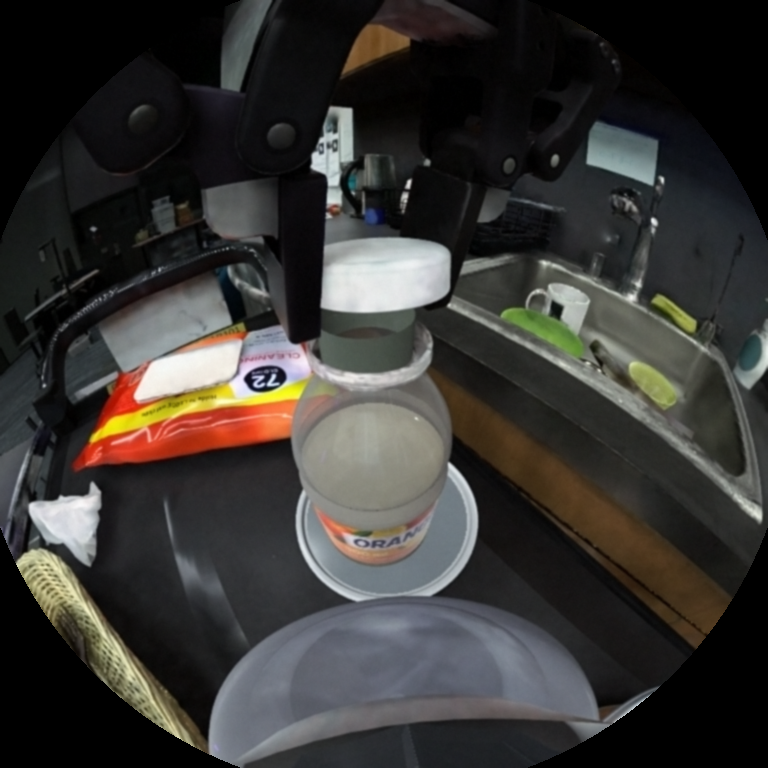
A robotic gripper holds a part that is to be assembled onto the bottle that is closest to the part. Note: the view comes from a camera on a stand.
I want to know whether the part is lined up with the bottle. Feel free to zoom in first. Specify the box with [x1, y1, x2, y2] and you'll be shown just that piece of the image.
[240, 130, 530, 420]
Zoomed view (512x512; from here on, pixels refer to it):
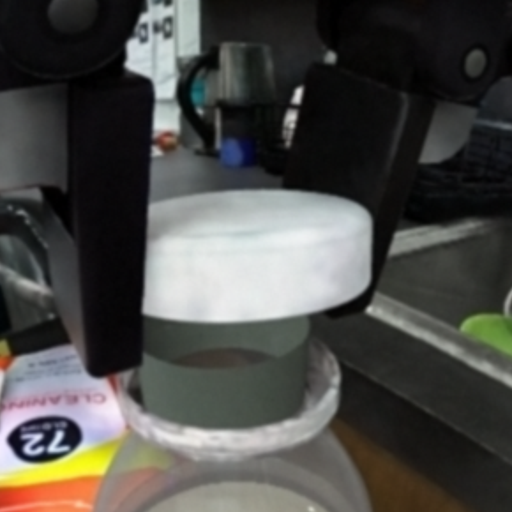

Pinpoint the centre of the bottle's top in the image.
(227, 362)

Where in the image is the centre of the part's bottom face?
(240, 274)

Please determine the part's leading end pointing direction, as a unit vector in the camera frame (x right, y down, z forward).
[0.05, 0.79, 0.61]

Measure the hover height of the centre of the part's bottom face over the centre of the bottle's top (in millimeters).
15.1

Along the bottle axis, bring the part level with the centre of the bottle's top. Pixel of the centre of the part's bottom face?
(242, 366)

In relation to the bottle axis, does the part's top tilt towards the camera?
No

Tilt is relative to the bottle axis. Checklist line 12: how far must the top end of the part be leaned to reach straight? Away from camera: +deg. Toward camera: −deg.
-3°

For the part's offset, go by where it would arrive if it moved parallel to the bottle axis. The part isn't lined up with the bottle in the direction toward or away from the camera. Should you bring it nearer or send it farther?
Farther

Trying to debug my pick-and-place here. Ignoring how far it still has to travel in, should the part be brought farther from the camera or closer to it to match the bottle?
Farther

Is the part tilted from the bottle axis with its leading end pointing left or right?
Right

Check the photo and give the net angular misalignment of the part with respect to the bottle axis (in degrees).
4
